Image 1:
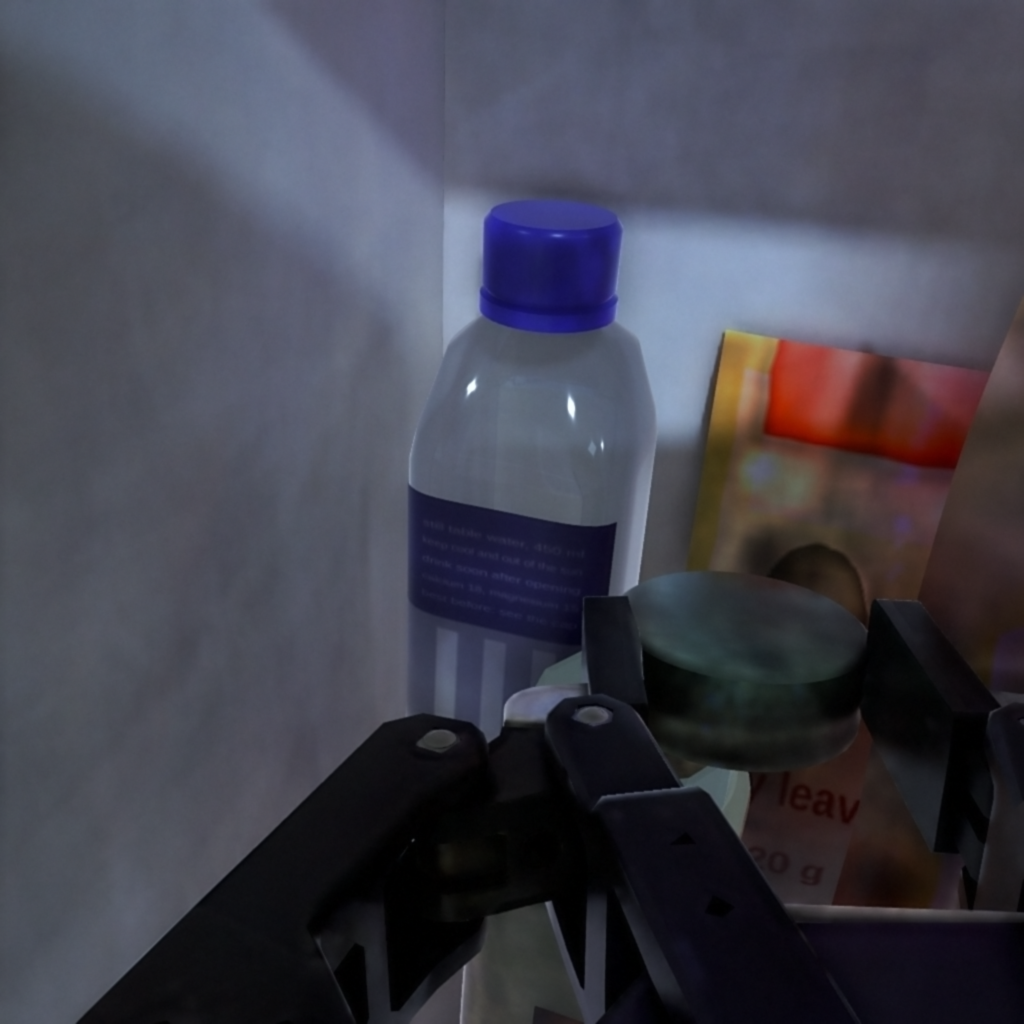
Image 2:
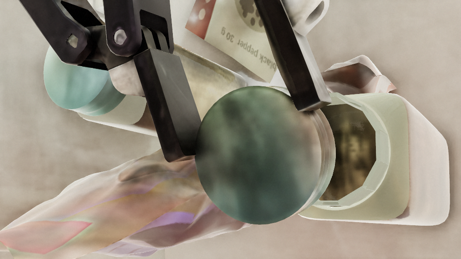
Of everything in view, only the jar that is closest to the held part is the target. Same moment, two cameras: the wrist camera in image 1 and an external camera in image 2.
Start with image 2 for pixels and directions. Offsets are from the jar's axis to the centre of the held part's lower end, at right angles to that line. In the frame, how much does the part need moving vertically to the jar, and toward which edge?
7 mm, toward the top edge
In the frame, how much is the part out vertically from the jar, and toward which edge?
7 mm, toward the bottom edge
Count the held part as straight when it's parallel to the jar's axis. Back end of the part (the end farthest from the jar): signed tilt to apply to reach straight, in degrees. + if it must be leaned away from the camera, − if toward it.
7°
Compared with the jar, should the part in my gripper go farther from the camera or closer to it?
It should go closer to the camera.
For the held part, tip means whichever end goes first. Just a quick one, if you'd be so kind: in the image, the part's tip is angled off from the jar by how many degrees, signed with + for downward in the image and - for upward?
-8°
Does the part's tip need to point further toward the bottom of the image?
Yes
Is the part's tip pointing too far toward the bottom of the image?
No
